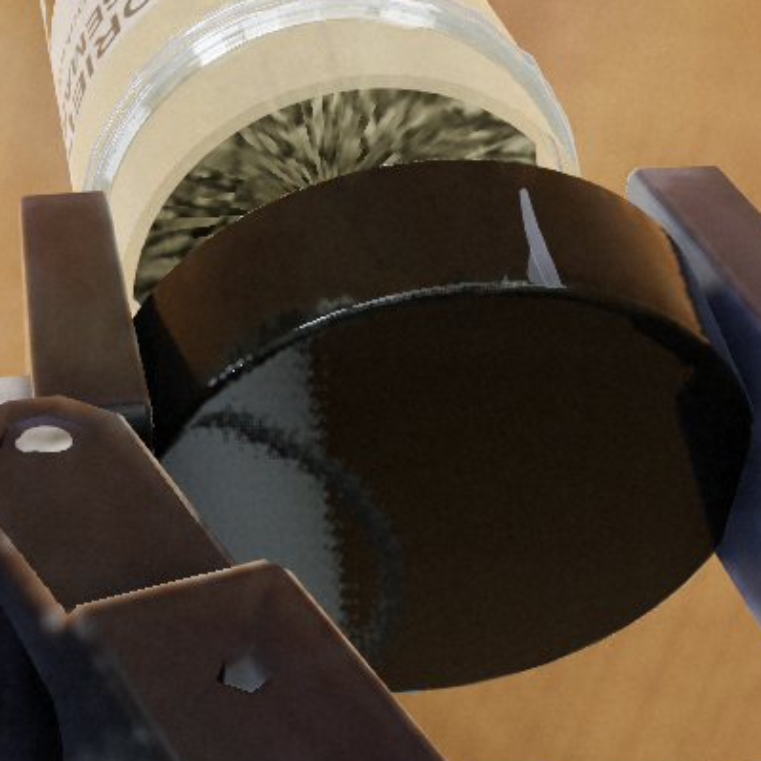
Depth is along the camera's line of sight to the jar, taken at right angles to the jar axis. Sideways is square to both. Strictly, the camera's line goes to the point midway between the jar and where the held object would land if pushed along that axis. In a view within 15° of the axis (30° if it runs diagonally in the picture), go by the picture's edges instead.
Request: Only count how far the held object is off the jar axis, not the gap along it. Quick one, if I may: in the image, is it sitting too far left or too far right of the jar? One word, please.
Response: right

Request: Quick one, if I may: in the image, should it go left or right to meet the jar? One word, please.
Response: left

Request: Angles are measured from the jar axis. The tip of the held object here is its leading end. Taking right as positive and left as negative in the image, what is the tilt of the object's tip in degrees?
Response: 5°

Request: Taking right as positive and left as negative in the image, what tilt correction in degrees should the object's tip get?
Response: -5°

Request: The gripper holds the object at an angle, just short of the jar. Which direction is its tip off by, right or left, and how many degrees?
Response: Right, 5 degrees

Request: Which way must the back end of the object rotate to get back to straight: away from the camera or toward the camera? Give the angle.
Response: Toward the camera, 14°
